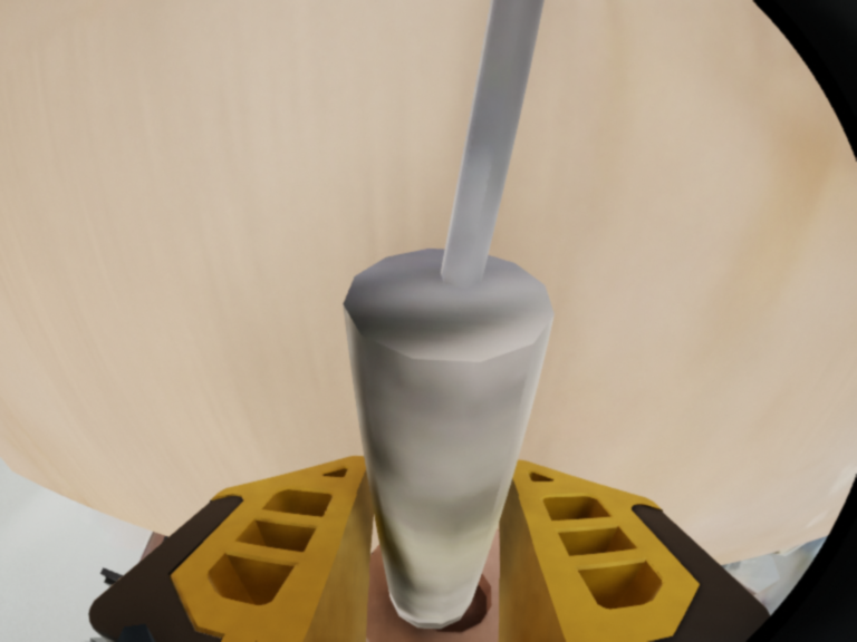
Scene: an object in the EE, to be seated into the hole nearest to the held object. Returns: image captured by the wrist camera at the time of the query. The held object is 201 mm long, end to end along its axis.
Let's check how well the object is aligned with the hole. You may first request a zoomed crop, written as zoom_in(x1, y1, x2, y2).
zoom_in(320, 372, 590, 642)
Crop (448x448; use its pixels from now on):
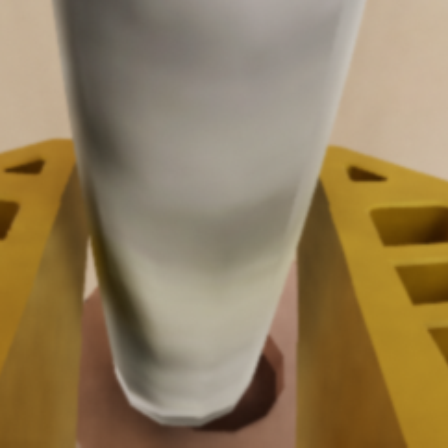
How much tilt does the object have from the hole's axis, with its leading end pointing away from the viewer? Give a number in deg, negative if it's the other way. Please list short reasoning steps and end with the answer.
If it were straight, the object would be seen about 19° from end-on
It's seen about 18° from end-on
Its back end leans 19 - 18 = 1° toward the viewer, so its leading end points away from the viewer
Final answer: 1
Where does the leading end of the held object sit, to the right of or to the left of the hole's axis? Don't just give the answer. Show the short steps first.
Leading end at (184, 365), hole at (217, 370)
Gap along the axis ≈ 2.2 mm
Pushed straight in, it lands at (183, 369)
Its miss has a component of 33.0 px to the left
Scale that way ≈ 4.99 px/mm
Offset = 33.0 / 4.99 = 6.6 mm
Final answer: Left
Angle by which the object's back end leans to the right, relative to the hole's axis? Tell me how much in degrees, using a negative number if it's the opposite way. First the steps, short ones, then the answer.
Leading end at (184, 365)
50 mm back along its center line: (197, 260)
If it were straight, that would be at (193, 254)
The difference has a component of 4.9 px to the right
At about 7.11 px/mm, that's 4.9 / 7.11 = 0.7 mm
Its back end leans asin(0.7 / 50) = 1° that way, so its leading end points to the left
Final answer: 1
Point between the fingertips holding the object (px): (195, 164)
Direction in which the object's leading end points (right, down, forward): [-0.03, 0.81, 0.58]
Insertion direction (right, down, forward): [-0.02, 0.82, 0.57]
